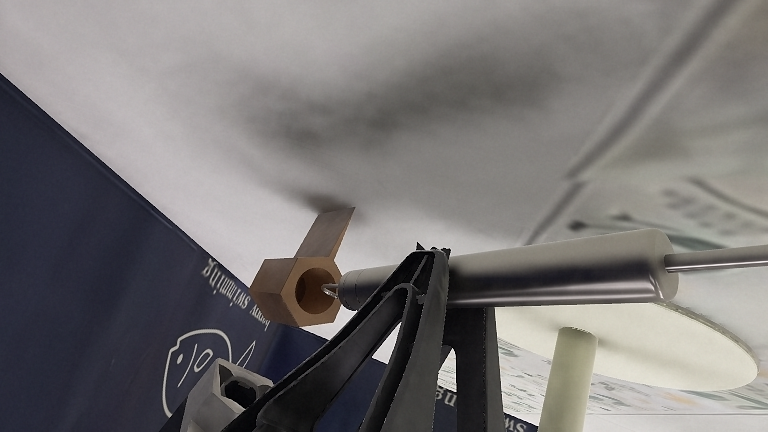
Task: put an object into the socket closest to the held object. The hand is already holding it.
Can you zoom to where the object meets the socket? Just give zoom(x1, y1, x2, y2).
zoom(270, 220, 410, 360)
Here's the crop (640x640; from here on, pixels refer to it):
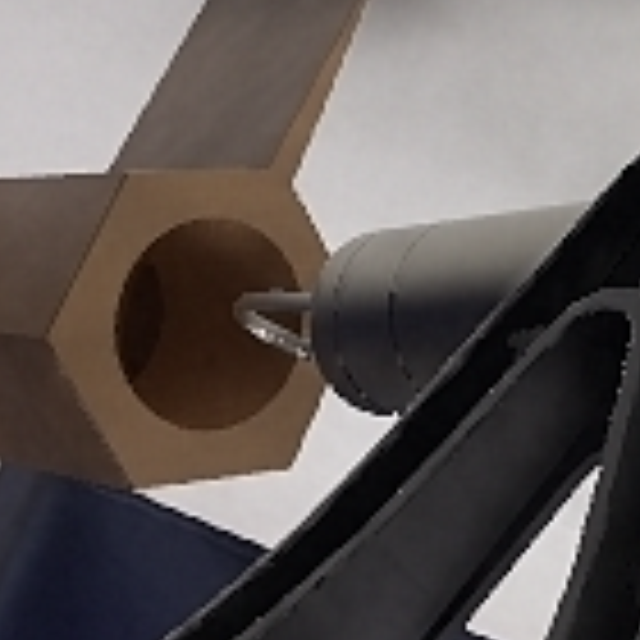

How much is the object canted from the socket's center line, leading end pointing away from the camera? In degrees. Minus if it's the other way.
-4

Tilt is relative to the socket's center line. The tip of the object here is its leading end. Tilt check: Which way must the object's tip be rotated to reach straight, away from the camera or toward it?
The tip must be rotated 4° away from the camera.

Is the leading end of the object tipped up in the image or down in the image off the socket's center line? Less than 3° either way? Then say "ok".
Down

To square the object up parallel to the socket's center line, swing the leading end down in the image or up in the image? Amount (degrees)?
6° up

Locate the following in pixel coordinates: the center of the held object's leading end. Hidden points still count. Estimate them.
[265, 332]

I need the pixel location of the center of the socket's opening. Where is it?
[212, 323]

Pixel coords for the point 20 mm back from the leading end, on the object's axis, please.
[401, 320]

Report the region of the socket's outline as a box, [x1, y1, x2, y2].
[114, 217, 303, 430]

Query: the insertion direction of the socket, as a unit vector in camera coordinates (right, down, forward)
[-0.60, 0.10, 0.80]

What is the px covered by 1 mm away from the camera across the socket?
9.5

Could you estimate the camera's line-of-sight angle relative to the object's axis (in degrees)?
34

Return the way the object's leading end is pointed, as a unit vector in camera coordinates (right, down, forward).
[-0.65, 0.18, 0.73]

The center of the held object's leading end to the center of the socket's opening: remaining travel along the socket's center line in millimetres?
10.1 mm

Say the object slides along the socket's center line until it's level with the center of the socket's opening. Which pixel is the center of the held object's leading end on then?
[211, 328]
